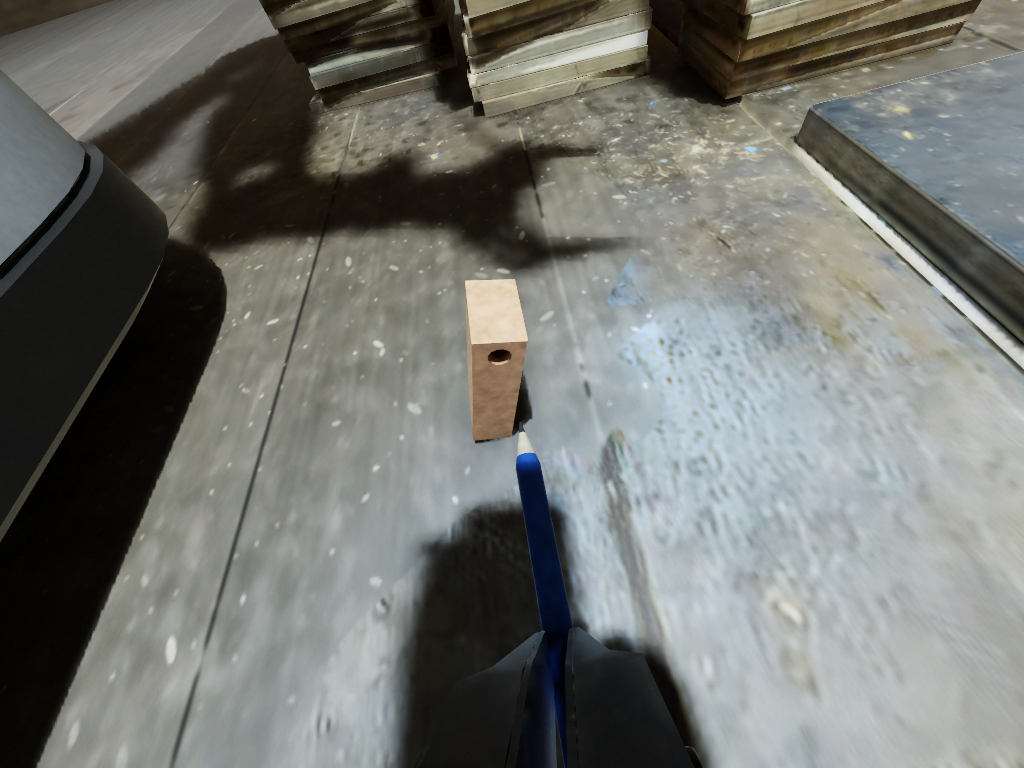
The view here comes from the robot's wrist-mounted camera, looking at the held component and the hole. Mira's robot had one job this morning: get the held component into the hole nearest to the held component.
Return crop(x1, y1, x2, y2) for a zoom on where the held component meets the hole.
crop(410, 310, 610, 510)
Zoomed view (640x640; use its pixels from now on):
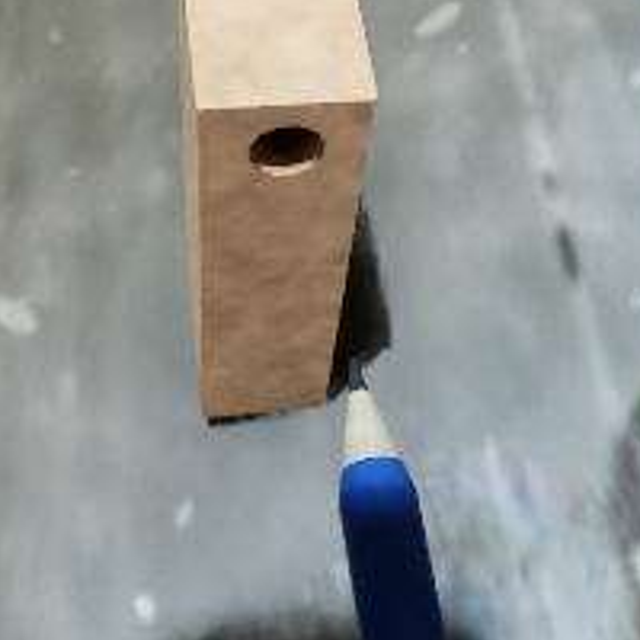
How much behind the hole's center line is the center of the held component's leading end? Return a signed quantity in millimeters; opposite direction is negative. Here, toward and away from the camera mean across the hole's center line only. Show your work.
Leading end at [352, 359], hole at [286, 151]
Gap along the axis ≈ 24.1 mm
Pushed straight in, it lands at [320, 171]
Its miss has a component of 25.0 px away from the viewer
Scale that way ≈ 5.49 px/mm
Offset = 25.0 / 5.49 = 4.6 mm
Final answer: 4.6
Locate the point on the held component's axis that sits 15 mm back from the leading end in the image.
[377, 499]
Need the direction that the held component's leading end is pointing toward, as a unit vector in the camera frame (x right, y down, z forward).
[-0.15, -0.82, 0.55]
